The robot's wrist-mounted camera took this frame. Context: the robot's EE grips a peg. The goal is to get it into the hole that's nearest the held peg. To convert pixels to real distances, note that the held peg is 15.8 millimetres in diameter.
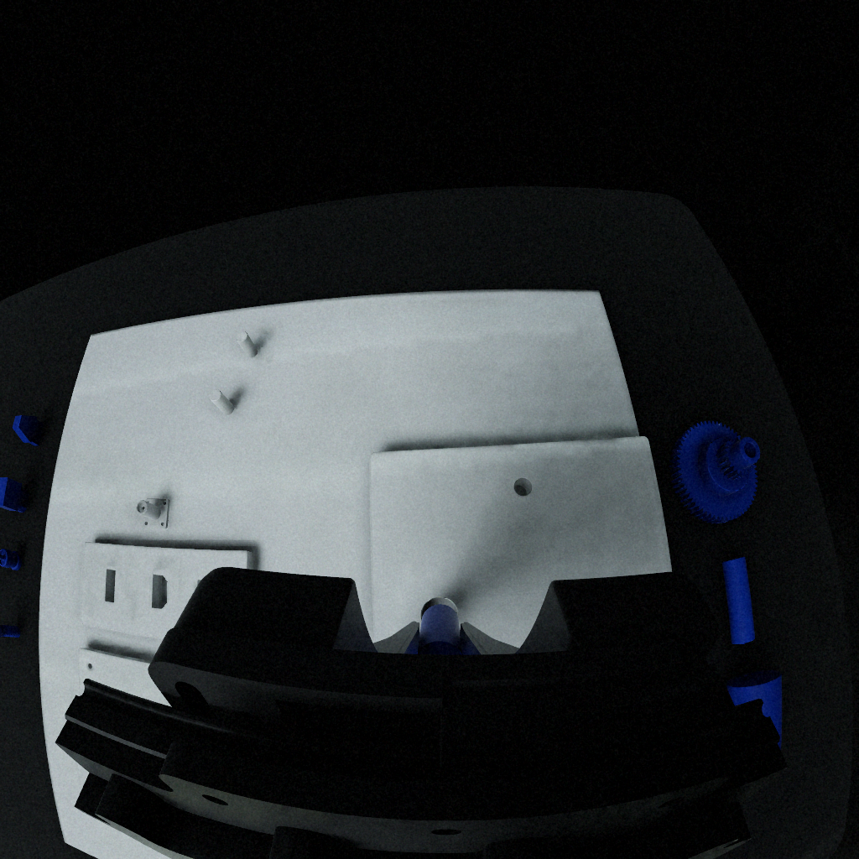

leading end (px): [440, 621]
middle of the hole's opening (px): [439, 615]
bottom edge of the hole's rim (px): [439, 633]
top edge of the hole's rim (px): [439, 596]
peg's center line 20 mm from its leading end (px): [439, 635]
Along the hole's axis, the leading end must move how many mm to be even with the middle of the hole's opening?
Hard to tell when looking along the axis: about 9 to 31 mm. A side view would help.
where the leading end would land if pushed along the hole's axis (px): [439, 620]
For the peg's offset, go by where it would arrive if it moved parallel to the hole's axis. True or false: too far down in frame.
True
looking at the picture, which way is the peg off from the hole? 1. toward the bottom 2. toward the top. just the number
1
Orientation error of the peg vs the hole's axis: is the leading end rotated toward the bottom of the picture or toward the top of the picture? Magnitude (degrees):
14.7° up
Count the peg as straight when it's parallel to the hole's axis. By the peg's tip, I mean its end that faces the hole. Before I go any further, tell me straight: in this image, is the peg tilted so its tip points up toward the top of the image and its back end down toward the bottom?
Yes
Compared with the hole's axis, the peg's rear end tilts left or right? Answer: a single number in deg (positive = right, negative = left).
-1.0
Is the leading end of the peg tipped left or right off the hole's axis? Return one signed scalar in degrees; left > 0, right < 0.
-1.0
